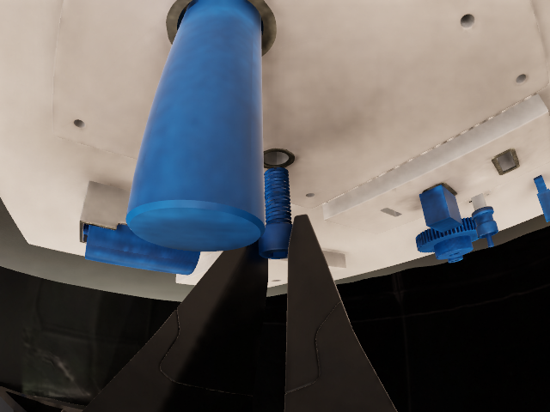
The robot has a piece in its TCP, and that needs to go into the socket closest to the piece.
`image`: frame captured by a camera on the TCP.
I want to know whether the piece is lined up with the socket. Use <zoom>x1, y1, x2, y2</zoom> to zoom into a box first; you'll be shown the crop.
<zoom>170, 130, 320, 280</zoom>
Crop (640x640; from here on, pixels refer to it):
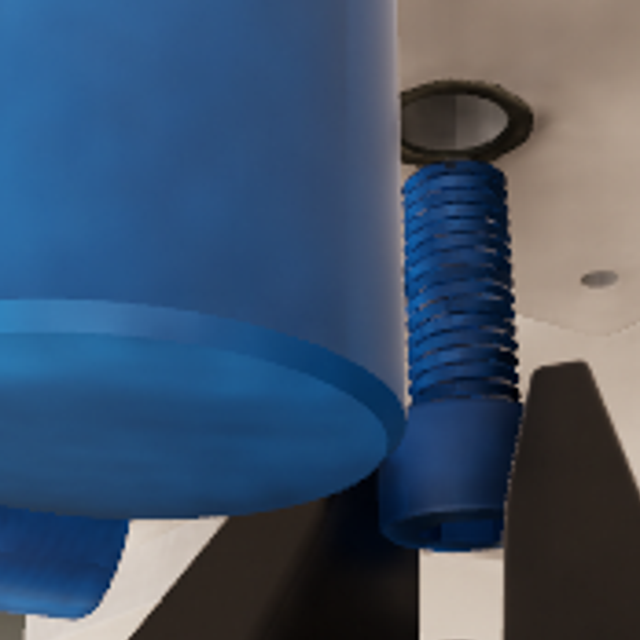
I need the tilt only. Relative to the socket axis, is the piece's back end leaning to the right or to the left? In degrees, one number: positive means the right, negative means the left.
0
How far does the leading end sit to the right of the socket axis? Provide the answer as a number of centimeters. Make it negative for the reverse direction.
0.01
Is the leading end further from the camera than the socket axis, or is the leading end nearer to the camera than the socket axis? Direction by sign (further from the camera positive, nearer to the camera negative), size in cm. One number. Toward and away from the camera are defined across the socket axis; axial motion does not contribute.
0.46
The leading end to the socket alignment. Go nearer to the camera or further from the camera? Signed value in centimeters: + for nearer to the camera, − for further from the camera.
0.46
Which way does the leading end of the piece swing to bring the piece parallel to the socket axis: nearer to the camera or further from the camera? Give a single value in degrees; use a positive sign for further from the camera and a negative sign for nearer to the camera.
1
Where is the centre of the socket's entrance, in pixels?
[450, 127]
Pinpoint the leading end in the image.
[454, 183]
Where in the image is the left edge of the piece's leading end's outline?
[401, 185]
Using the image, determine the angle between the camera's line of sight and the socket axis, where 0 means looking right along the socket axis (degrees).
57°
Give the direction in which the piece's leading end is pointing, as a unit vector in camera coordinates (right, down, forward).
[-0.04, -0.92, 0.39]
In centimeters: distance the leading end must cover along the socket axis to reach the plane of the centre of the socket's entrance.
0.23 cm
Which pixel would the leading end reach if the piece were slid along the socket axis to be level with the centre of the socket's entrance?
[453, 158]
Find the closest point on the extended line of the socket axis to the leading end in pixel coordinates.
[451, 152]
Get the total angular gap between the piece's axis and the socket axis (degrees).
1°
